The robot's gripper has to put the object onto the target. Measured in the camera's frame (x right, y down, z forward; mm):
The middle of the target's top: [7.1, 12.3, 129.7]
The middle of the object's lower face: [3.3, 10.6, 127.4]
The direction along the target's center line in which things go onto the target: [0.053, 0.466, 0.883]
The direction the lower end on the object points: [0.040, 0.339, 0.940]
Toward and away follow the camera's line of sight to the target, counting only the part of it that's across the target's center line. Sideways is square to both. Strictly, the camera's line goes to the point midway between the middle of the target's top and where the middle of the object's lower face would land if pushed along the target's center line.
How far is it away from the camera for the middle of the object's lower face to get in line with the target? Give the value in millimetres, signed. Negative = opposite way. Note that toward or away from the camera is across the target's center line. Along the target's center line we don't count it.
-0.5
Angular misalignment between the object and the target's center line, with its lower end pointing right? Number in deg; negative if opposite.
-1
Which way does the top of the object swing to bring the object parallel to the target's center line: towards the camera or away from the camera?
Away
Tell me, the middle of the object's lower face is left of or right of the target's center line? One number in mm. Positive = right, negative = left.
-3.6
